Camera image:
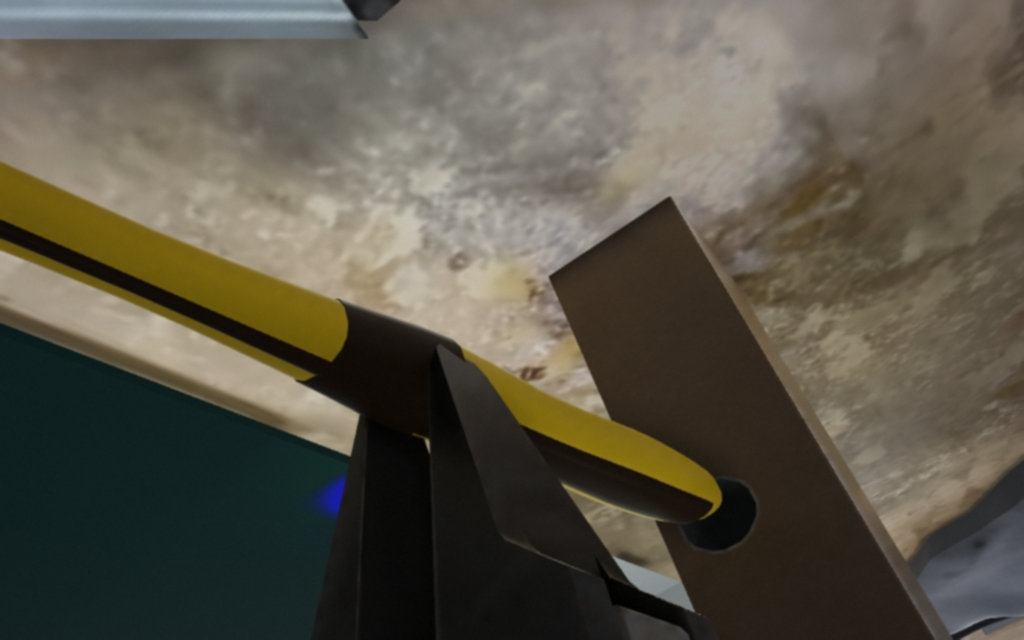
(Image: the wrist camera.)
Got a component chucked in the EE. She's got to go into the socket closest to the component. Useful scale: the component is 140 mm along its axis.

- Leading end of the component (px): (708, 504)
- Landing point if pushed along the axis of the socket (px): (719, 512)
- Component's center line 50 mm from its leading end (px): (512, 422)
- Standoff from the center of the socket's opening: 5.4 mm
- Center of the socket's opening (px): (717, 514)
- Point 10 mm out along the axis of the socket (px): (695, 499)
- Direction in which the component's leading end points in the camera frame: [0.62, 0.34, 0.70]
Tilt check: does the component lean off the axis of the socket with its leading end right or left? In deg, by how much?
Right, 7°
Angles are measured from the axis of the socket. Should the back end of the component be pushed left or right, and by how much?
Right, 7°
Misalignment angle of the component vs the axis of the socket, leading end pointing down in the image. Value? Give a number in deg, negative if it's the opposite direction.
-1
